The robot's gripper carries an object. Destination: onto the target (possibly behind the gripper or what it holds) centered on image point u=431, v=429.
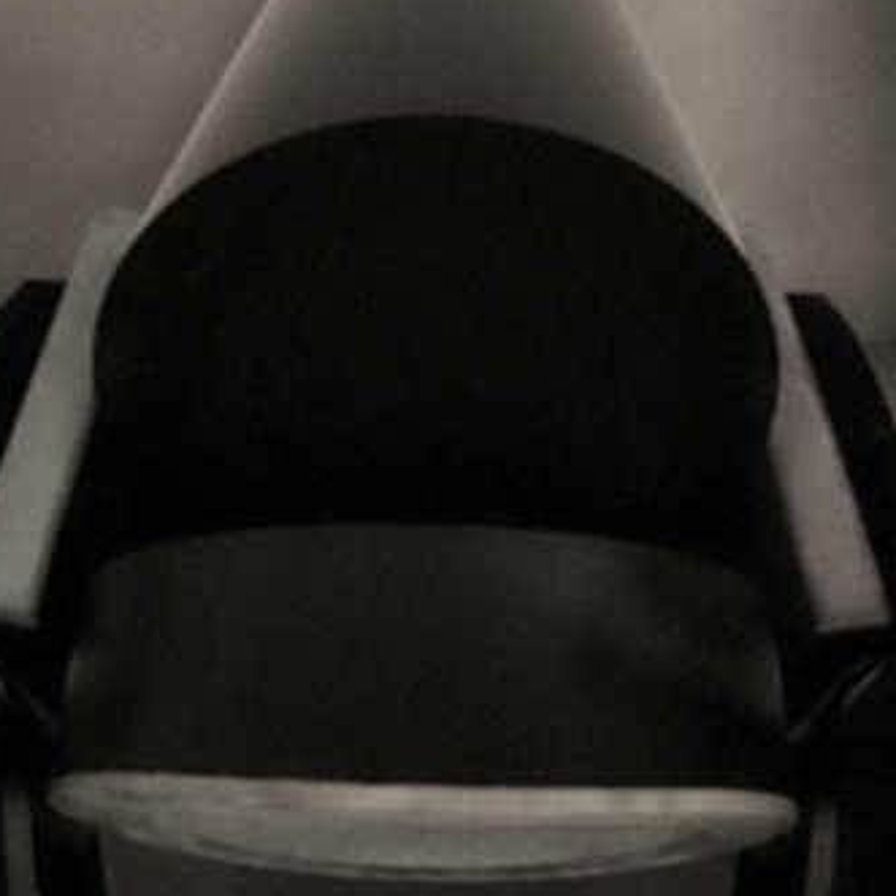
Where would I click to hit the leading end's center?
[424, 655]
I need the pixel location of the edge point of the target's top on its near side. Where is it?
[446, 110]
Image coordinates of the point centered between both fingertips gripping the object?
[429, 283]
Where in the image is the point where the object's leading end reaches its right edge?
[755, 644]
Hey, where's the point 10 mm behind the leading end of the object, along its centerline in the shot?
[419, 810]
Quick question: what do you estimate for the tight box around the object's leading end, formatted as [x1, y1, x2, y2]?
[87, 524, 767, 725]
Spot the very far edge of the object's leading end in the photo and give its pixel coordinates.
[418, 726]
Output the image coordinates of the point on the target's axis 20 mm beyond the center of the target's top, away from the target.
[415, 721]
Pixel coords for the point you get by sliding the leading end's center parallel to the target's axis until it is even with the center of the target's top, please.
[428, 567]
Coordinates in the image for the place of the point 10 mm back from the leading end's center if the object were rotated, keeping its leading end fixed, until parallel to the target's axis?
[417, 794]
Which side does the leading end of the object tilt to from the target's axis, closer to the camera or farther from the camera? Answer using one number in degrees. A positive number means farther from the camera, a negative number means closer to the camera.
-18
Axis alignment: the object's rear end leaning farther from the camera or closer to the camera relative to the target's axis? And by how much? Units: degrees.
Farther, 18 deg
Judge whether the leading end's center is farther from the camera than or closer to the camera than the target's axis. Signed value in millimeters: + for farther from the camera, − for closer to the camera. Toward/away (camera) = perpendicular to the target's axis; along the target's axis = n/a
12.7
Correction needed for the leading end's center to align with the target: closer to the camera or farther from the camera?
Closer
